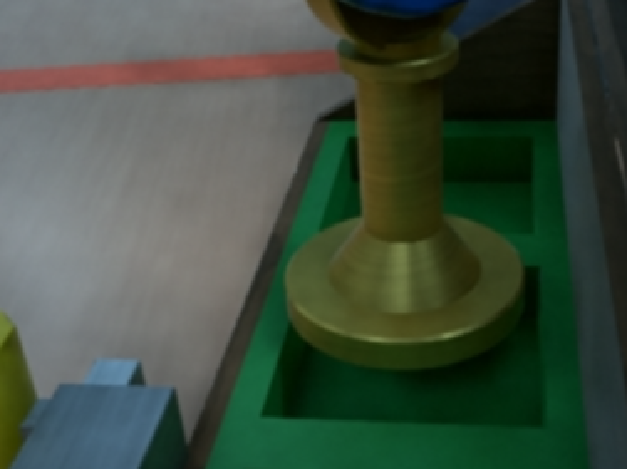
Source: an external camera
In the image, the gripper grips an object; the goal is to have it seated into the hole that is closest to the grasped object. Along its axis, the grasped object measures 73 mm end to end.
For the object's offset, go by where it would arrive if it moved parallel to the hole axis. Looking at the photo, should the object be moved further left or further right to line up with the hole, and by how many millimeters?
Further right, 1 mm
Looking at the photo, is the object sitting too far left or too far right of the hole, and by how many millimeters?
Too far left, 1 mm
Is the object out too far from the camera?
Yes
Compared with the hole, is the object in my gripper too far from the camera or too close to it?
It's too far from the camera.
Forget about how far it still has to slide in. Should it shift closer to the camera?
Yes
